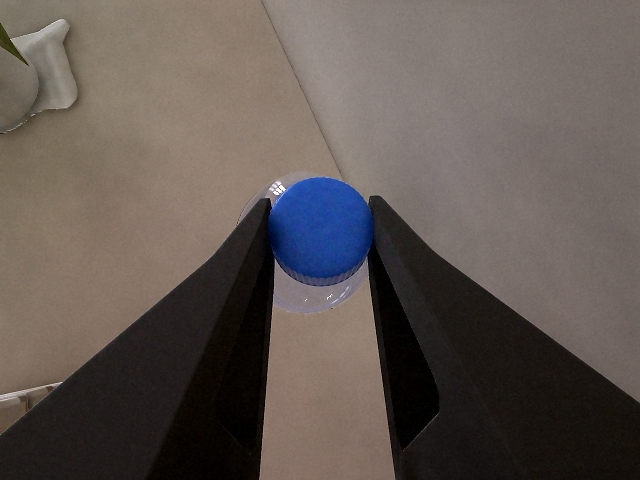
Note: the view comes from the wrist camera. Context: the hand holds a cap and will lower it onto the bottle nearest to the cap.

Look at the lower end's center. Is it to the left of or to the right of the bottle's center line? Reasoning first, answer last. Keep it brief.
Lower end at [320, 237], bottle at [302, 208]
Gap along the axis ≈ 6.1 mm
Pushed straight on, it lands at [320, 241]
Its miss has a component of 17.5 px to the right
Scale that way ≈ 3.12 px/mm
Offset = 17.5 / 3.12 = 5.6 mm
=> right

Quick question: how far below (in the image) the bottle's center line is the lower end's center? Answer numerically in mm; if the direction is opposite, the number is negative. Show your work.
Lower end at [320, 237], bottle at [302, 208]
Gap along the axis ≈ 6.1 mm
Pushed straight on, it lands at [320, 241]
Its miss has a component of 33.6 px toward the bottom of the picture
Scale that way ≈ 3.02 px/mm
Offset = 33.6 / 3.02 = 11.1 mm
=> 11.1
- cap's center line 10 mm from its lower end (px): [320, 227]
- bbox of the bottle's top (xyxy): [263, 171, 342, 246]
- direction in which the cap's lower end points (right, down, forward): [-0.01, 0.27, 0.96]
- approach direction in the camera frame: [-0.02, 0.21, 0.98]
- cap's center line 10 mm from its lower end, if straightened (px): [321, 229]
